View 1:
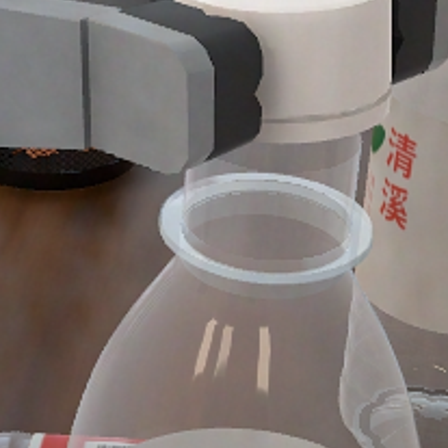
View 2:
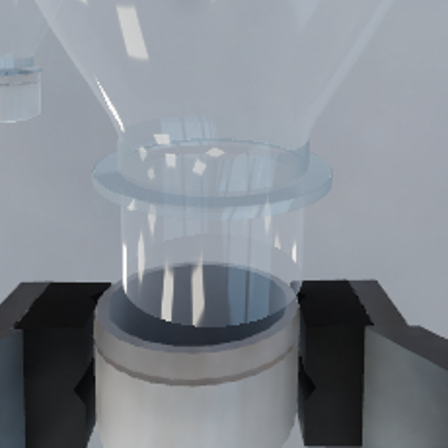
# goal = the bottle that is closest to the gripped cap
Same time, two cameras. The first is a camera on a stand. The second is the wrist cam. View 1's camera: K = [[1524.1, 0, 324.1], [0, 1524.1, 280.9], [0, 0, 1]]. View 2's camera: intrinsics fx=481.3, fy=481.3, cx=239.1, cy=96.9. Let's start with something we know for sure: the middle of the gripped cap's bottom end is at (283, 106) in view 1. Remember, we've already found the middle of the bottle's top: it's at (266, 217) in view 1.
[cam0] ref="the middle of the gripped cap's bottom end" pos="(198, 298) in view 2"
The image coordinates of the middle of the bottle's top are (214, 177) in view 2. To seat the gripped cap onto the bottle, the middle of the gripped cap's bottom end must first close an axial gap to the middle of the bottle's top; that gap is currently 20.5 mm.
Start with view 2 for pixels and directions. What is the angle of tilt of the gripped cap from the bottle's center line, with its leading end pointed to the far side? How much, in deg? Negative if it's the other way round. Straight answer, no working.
7
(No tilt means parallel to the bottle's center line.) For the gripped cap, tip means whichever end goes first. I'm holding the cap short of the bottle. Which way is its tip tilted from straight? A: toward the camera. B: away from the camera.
B
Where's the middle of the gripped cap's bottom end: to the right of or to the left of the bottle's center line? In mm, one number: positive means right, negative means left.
-2.1
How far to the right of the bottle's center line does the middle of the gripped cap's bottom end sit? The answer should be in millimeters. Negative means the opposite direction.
-2.1
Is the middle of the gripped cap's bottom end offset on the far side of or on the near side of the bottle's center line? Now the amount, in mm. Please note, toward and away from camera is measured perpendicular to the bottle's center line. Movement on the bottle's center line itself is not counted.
3.1 mm to the far side
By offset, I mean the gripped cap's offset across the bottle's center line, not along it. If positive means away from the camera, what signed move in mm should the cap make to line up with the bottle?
-3.1 mm
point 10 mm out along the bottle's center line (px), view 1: (272, 159)
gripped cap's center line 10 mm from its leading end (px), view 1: (283, 39)
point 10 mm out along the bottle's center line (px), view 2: (213, 243)
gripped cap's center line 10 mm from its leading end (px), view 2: (198, 361)
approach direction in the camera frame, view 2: [0.02, -0.99, -0.15]
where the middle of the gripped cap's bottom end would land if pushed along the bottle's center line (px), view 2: (199, 170)
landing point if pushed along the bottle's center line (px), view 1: (272, 229)
